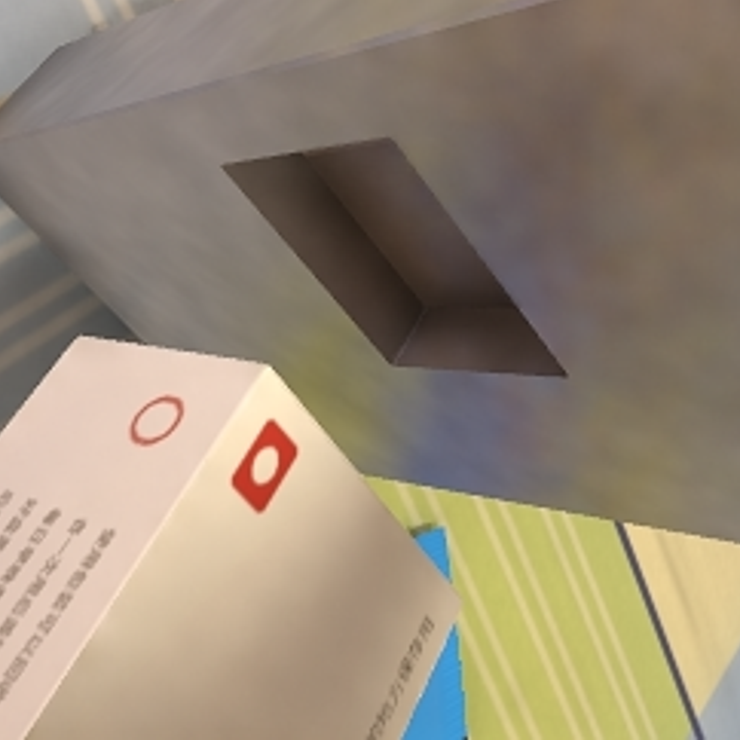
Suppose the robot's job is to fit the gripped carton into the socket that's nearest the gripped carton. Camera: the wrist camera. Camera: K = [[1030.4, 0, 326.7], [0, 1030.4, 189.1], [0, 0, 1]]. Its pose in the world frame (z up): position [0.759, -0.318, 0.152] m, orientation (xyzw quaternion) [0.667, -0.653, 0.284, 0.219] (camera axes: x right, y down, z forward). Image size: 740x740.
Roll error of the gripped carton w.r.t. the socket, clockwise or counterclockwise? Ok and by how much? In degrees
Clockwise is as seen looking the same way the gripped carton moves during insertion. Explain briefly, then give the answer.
Across its leading end, its midline runs from x=163, y=345 to x=361, y=566
Matched to the socket, that would run from x=151, y=344 to x=374, y=569
So it's rolled about 6° clockwise
=> 6° clockwise
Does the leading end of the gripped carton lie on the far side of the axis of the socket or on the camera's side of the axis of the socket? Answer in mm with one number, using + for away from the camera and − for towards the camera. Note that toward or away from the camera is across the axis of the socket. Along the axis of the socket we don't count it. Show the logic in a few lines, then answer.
Leading end at x=271, y=465, socket at x=391, y=269
Gap along the axis ≈ 27.9 mm
Pushed straight in, it lands at x=403, y=250
Its miss has a component of 23.1 px towards the camera
Scale that way ≈ 4.46 px/mm
Offset = 23.1 / 4.46 = 5.2 mm
=> -5.2
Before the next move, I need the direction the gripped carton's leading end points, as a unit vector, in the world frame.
[0.74, -0.67, -0.01]
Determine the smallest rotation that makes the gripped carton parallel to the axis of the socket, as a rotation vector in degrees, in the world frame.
[0, 0, 0]
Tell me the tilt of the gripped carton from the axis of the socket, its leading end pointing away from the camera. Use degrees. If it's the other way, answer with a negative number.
1
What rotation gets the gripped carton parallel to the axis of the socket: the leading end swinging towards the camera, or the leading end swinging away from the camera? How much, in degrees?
1° towards
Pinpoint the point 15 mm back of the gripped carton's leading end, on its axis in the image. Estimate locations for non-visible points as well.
x=183, y=609
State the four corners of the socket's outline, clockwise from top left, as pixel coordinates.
x=219, y=164, x=391, y=136, x=570, y=378, x=391, y=366
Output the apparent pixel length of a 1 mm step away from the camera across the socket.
4.3
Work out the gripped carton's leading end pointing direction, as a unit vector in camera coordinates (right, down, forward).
[0.49, -0.70, 0.52]
